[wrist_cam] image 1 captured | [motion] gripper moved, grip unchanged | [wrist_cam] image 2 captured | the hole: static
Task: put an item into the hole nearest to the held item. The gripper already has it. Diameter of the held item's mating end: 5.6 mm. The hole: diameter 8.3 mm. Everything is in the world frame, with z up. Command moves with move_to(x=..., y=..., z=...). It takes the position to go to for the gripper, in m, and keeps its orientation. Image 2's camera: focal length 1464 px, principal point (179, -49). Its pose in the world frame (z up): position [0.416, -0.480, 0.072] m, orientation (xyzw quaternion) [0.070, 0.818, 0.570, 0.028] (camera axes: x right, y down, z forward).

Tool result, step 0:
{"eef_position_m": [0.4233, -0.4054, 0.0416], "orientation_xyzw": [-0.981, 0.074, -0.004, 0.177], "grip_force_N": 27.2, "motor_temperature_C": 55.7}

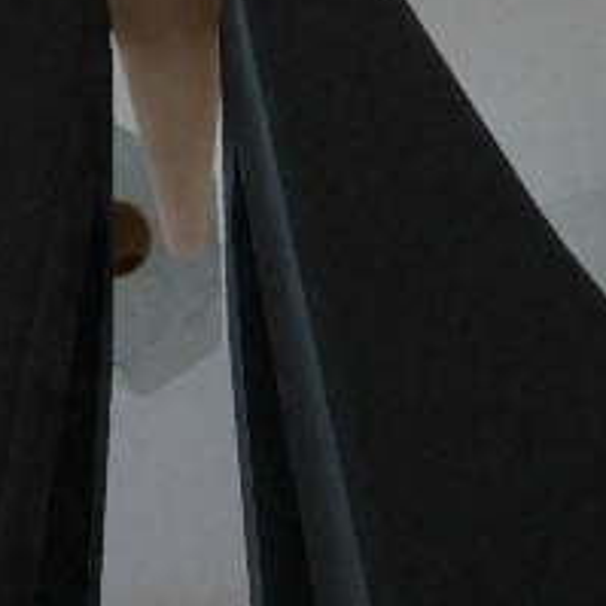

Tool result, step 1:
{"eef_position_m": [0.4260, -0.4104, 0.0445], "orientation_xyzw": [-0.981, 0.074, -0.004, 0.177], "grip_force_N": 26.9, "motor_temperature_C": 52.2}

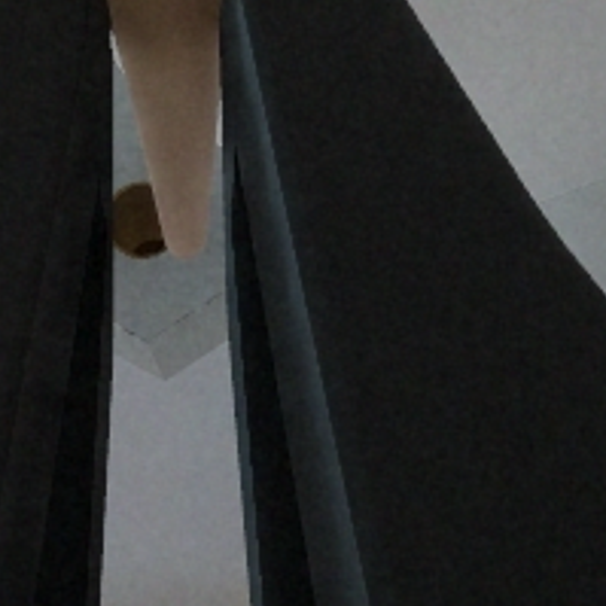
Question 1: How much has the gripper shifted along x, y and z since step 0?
[0.0027, -0.0050, 0.0029]
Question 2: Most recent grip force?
26.9 N
